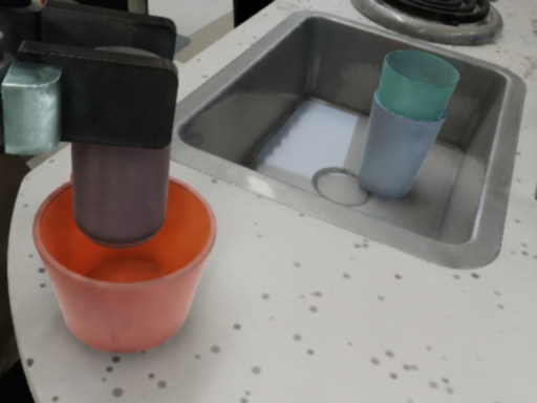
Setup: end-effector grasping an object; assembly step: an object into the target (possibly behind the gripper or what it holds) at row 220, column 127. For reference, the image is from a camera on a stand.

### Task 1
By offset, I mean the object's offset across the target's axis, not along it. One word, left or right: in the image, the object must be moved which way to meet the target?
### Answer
right

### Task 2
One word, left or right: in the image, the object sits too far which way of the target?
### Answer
left

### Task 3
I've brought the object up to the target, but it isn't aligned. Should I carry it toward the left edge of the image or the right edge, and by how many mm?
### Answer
The right edge, 2.3 mm

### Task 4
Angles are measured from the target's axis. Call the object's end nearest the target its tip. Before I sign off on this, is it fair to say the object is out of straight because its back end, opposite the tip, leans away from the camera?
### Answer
Yes

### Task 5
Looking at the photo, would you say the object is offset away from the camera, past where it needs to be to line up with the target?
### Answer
No

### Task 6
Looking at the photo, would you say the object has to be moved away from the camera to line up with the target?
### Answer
Yes

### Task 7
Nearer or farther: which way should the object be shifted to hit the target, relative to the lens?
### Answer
Farther
